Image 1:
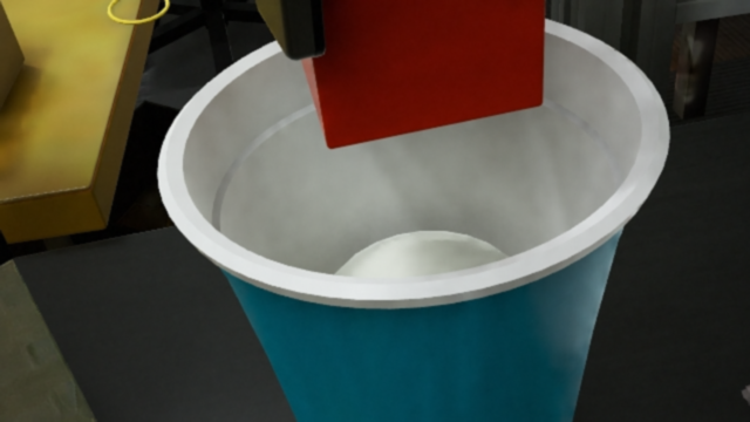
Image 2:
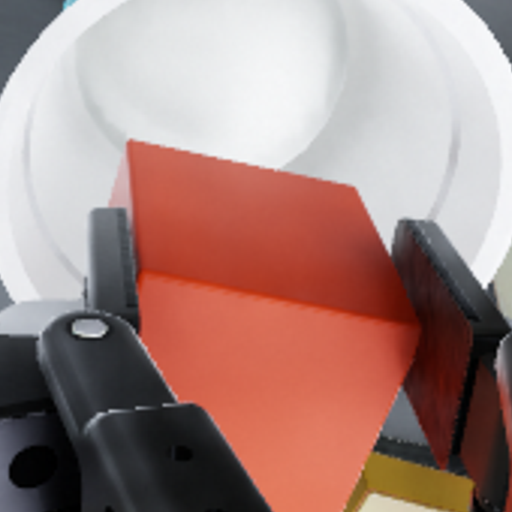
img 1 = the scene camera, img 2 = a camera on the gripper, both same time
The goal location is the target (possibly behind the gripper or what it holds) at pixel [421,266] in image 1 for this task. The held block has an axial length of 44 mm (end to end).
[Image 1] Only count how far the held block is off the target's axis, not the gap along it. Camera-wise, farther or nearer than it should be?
Farther
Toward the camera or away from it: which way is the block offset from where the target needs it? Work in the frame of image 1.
Away
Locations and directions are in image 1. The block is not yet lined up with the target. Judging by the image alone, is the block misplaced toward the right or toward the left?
Toward the right
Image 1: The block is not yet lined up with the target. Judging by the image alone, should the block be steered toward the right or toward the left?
Toward the left
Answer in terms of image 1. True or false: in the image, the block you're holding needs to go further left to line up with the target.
True
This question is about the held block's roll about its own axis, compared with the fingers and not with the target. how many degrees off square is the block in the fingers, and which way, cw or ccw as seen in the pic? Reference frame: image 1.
11° cw
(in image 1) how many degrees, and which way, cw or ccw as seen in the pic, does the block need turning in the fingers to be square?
11° ccw
